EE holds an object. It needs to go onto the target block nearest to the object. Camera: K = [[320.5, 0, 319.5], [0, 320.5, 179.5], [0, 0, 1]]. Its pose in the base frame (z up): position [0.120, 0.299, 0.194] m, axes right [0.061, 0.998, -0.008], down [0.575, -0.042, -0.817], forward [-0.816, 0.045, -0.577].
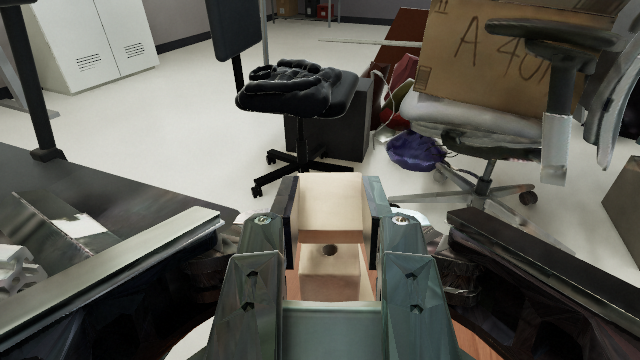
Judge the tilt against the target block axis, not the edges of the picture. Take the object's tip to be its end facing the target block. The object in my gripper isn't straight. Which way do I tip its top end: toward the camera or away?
Away from the camera.

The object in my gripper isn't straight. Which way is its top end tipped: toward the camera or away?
Toward the camera.

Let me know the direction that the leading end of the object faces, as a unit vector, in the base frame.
[-0.35, 0.04, -0.94]

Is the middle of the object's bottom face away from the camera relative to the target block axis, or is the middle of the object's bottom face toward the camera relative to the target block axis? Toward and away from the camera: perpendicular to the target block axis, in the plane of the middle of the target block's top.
away

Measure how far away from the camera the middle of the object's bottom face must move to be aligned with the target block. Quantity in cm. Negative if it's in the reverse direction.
-0.17

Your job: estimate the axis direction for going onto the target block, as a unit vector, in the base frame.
[0.00, 0.00, -1.00]

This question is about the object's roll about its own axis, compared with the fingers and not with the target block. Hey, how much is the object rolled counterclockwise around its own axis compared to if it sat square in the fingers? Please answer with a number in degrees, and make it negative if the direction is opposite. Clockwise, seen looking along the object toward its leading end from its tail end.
0.8

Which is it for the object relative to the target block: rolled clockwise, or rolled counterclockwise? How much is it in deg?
counterclockwise, 1.0 degrees
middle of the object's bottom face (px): (329, 215)
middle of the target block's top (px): (329, 249)
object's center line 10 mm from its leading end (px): (329, 204)
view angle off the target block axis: 42.6 degrees
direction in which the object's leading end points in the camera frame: [0.02, 0.56, 0.83]
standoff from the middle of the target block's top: 2.13 cm
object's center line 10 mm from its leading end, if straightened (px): (330, 198)
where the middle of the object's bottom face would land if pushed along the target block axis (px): (329, 246)
